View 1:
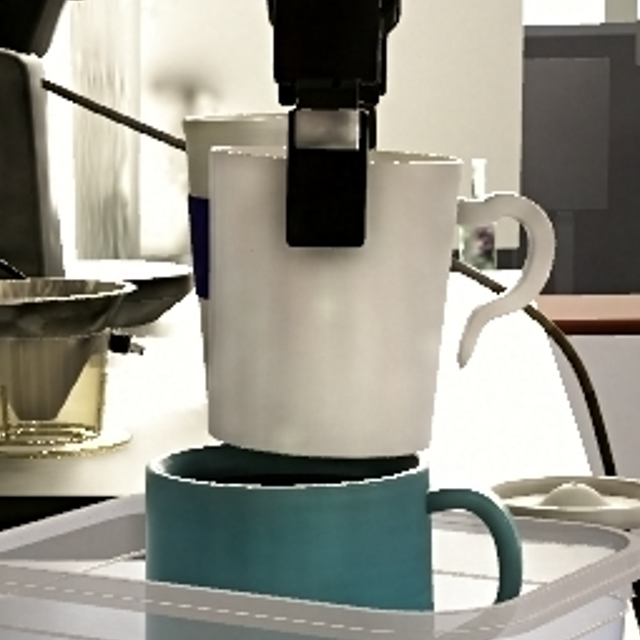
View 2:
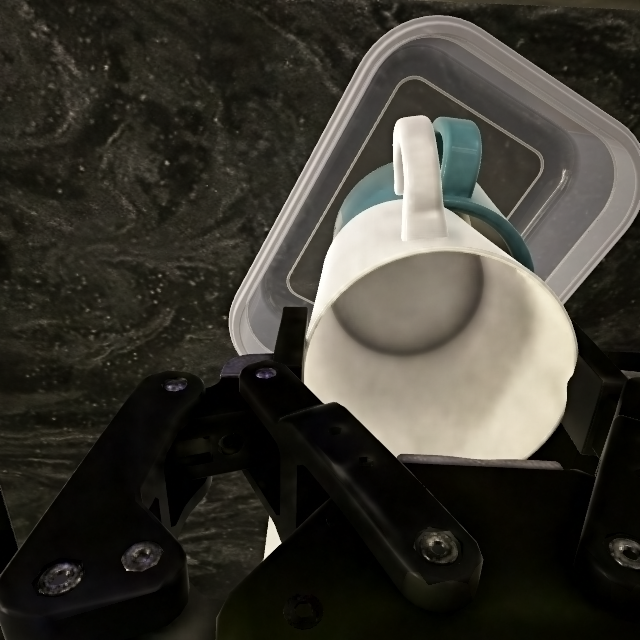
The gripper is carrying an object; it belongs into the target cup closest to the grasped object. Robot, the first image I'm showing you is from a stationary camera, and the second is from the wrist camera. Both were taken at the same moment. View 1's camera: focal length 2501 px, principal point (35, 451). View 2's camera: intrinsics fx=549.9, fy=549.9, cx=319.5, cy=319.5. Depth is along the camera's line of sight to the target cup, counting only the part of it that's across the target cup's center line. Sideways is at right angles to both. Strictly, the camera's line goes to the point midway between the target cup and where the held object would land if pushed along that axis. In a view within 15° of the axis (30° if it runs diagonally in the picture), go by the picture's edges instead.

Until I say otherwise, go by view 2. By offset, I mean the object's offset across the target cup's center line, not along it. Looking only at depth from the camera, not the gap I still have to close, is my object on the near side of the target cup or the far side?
It's on the near side.
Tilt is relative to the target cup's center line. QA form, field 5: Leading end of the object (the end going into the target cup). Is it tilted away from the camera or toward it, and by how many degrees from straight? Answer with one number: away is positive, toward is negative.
4°
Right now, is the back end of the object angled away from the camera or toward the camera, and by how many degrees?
Toward the camera, 4 degrees
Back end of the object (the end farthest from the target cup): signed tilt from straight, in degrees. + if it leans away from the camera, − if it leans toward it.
-4°
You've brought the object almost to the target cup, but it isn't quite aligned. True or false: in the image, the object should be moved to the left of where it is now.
False
